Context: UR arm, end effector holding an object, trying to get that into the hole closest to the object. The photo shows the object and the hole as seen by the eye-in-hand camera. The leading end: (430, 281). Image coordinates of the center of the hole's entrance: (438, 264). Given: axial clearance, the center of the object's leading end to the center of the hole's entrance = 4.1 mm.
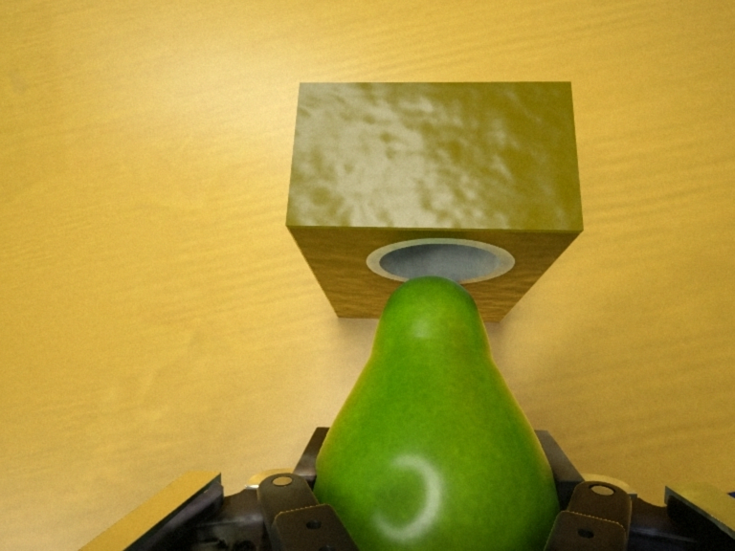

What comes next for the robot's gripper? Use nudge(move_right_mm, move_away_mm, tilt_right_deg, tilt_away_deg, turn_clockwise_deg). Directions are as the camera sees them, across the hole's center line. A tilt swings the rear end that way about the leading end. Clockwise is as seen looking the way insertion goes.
nudge(2.8, -5.0, -1, 8, 0)
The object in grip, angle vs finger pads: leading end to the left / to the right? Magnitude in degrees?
right, 1 degree
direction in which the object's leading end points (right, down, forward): [0.05, -0.90, 0.42]
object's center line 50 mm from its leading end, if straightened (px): (428, 439)
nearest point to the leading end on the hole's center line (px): (438, 276)
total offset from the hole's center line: 5.8 mm
